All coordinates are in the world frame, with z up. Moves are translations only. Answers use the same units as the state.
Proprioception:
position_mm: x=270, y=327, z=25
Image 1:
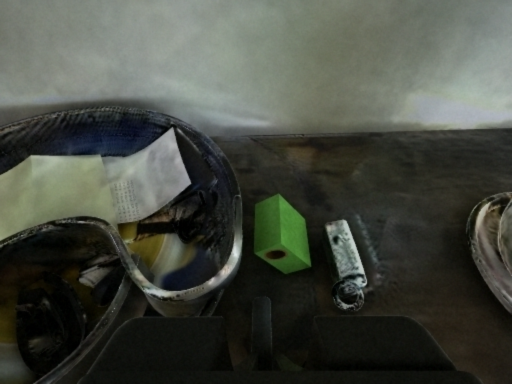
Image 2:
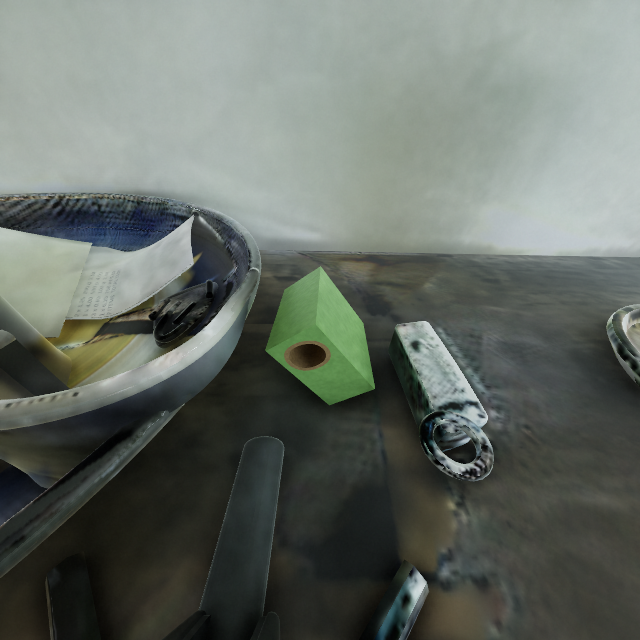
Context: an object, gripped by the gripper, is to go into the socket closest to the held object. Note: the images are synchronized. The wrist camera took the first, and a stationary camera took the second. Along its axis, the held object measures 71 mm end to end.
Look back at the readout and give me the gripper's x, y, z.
x=270, y=327, z=25
